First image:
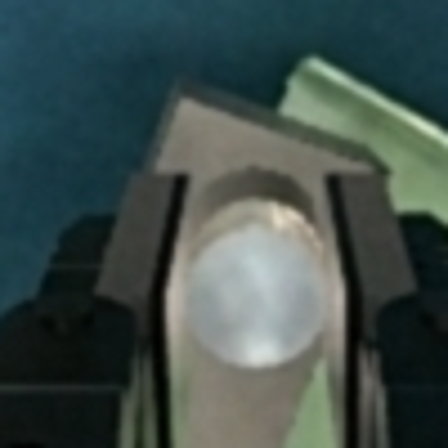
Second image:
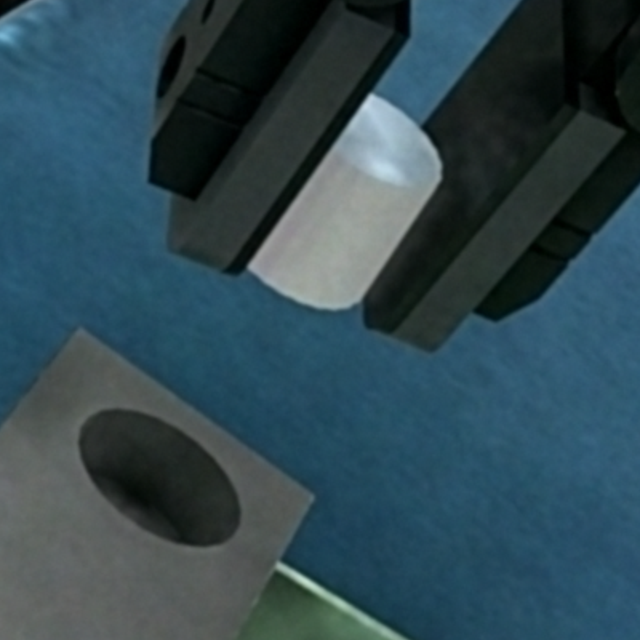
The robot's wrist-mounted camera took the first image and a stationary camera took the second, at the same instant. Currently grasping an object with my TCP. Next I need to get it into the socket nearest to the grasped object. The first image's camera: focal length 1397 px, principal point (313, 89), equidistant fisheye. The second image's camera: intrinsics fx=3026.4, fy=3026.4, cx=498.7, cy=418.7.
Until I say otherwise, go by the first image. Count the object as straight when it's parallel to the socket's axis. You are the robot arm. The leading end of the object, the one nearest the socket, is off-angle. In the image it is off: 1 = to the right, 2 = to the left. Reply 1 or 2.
1
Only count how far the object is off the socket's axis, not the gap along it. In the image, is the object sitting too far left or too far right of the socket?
Left
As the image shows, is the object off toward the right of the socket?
No
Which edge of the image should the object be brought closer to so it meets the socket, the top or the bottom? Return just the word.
bottom
